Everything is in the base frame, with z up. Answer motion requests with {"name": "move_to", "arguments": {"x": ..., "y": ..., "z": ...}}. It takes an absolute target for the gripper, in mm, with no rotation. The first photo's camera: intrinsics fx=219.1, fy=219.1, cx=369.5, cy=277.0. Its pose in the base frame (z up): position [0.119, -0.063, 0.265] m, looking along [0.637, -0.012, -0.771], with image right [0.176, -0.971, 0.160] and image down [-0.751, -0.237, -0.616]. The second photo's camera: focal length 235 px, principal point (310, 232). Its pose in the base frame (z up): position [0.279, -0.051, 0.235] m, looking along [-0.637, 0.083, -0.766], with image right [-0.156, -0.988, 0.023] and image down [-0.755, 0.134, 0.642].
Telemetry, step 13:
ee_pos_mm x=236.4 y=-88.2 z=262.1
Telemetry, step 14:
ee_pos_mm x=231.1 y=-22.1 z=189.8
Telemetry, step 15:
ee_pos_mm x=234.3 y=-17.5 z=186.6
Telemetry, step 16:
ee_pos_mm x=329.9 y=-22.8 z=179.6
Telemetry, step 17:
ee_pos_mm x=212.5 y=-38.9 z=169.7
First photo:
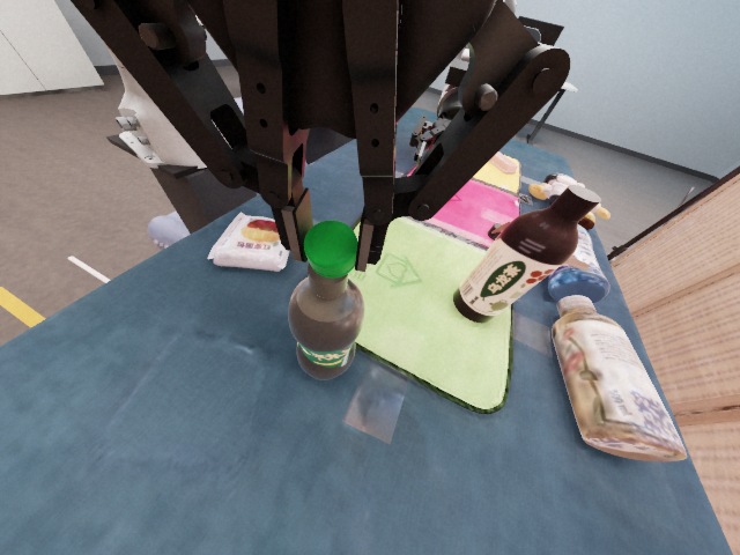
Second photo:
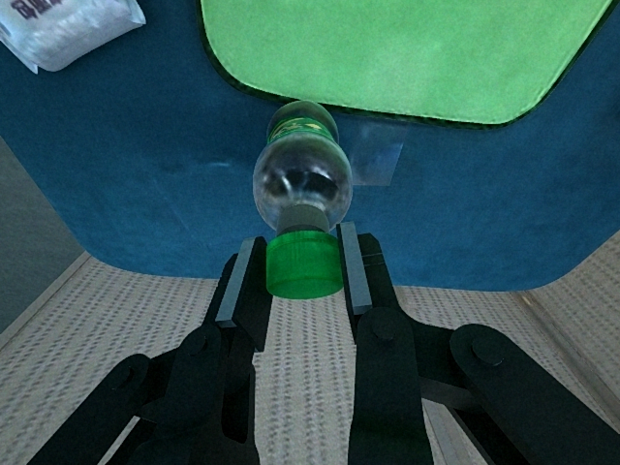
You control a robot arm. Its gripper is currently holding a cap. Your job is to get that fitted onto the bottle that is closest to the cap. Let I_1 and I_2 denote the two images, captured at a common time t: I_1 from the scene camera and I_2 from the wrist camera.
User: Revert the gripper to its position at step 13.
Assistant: {"name": "move_to", "arguments": {"x": 236.4, "y": -88.2, "z": 262.1}}
